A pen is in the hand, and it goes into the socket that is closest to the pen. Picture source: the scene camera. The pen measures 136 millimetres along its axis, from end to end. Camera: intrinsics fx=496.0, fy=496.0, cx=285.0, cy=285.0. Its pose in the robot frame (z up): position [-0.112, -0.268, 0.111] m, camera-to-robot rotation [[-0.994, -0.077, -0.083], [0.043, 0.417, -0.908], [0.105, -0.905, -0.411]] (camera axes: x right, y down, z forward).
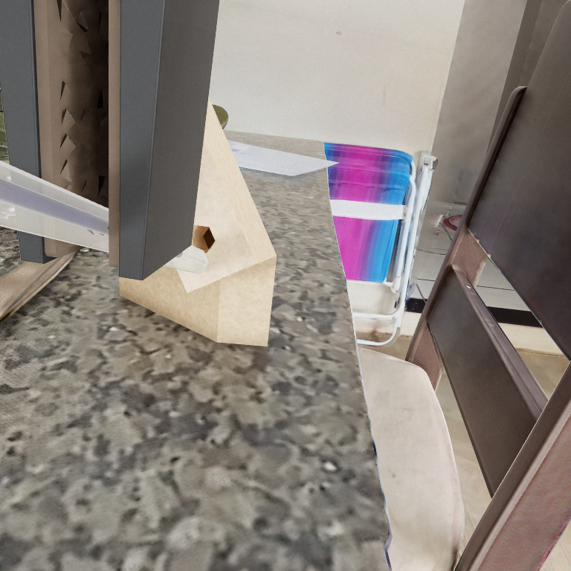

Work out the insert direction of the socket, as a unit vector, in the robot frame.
[-0.20, -0.94, -0.29]
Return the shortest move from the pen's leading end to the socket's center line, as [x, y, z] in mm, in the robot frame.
[-0.3, -1.9, 6.5]
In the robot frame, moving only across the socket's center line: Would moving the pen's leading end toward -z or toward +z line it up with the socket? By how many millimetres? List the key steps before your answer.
Move toward the bottom of the picture ≈ -6.5 mm, along [-0.24, 0.33, -0.91]
Move away from the viewer ≈ -1.9 mm, along [0.95, -0.11, -0.29]
z: -6.5 × -0.91 + -1.9 × -0.29 = 6.5 mm
Answer: +z, 6.5 mm
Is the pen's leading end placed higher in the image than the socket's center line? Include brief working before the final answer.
Leading end at (196,261), socket at (200,239)
Gap along the axis ≈ 2.2 mm
Pushed straight in, it lands at (198,260)
Its miss has a component of 21.1 px toward the bottom of the picture
Scale that way ≈ 3.24 px/mm
Offset = 21.1 / 3.24 = 6.5 mm
Answer: No
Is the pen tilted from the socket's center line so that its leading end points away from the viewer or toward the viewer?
Away
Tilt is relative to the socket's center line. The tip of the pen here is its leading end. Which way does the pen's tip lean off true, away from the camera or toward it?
Away
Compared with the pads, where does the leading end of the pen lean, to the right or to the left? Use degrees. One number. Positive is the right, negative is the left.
0
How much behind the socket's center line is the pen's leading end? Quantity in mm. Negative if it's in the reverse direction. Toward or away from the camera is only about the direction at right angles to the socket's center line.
1.9
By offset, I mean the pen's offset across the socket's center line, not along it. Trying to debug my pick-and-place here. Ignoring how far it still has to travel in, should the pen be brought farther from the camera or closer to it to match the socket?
Closer
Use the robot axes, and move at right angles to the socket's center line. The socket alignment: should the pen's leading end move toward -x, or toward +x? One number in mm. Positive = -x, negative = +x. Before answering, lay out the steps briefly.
Move toward the bottom of the picture ≈ -6.5 mm, along [-0.24, 0.33, -0.91]
Move away from the viewer ≈ -1.9 mm, along [0.95, -0.11, -0.29]
x: -6.5 × -0.24 + -1.9 × 0.95 = -0.2 mm
Answer: 0.2
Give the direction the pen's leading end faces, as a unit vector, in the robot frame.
[-0.17, -0.88, -0.44]
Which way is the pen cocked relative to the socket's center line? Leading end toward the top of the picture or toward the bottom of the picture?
Down
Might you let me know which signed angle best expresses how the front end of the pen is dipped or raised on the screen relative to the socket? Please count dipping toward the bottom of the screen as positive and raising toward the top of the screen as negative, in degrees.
+9°
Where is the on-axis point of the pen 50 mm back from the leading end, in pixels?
(132,240)
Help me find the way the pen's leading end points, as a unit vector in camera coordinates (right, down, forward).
[0.08, 0.04, 1.00]
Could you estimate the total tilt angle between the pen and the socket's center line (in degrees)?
9°
